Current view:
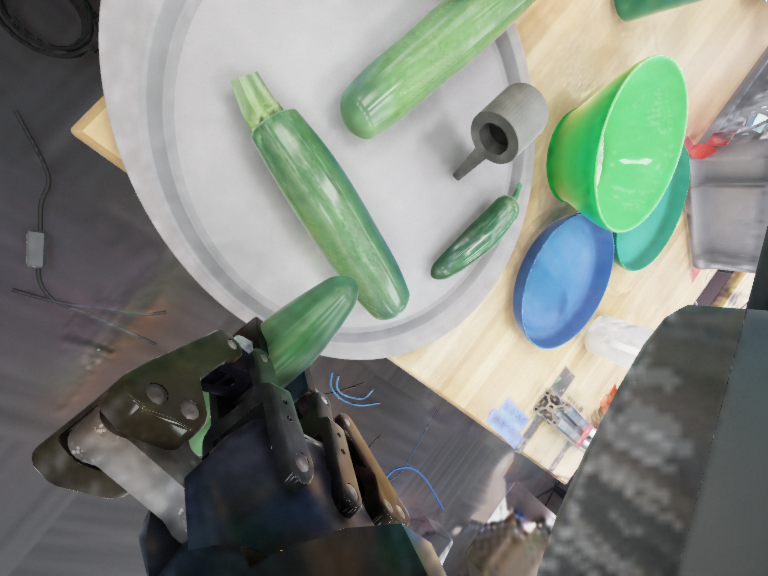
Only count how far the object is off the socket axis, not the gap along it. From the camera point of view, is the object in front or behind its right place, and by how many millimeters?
In front, 10.0 mm
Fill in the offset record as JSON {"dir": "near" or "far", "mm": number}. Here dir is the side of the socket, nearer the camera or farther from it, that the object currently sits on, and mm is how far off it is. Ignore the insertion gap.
{"dir": "near", "mm": 10.0}
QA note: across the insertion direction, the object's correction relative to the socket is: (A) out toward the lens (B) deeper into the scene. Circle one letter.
B
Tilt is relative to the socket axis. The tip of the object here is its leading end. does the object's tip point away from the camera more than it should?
no
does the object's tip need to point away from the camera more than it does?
yes
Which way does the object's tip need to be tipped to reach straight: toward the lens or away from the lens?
Away from the lens, by 5°.
